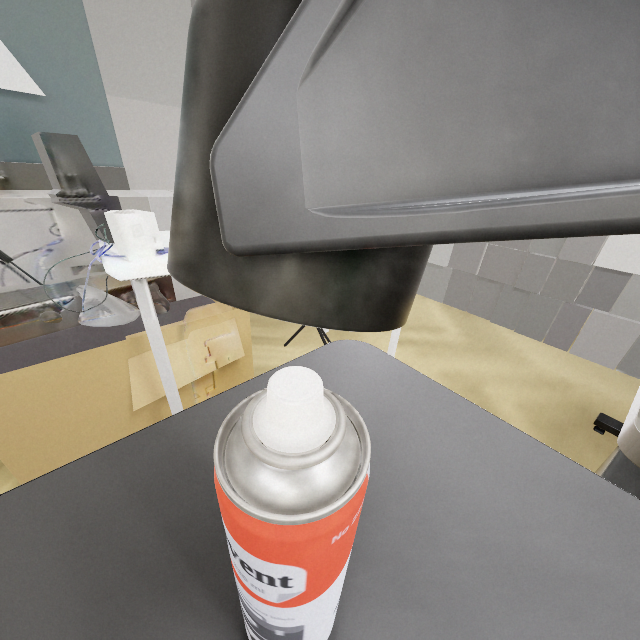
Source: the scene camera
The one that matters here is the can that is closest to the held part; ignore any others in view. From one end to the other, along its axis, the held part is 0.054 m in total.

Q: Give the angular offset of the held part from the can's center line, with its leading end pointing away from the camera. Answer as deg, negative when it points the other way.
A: -10
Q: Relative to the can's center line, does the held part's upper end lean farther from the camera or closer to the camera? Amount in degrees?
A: 10° farther
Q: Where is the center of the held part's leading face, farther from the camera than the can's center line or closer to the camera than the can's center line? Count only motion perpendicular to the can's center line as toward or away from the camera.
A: closer
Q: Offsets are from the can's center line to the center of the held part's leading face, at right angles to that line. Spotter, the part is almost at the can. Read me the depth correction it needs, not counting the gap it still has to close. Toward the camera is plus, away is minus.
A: -1 mm
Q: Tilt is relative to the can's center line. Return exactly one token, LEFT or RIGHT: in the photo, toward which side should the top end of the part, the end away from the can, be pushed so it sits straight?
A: LEFT
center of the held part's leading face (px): (294, 286)
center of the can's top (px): (296, 382)
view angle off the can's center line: 48°
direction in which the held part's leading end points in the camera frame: [-0.24, 0.92, 0.29]
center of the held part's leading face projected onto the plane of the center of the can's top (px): (293, 385)
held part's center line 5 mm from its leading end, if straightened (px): (295, 265)
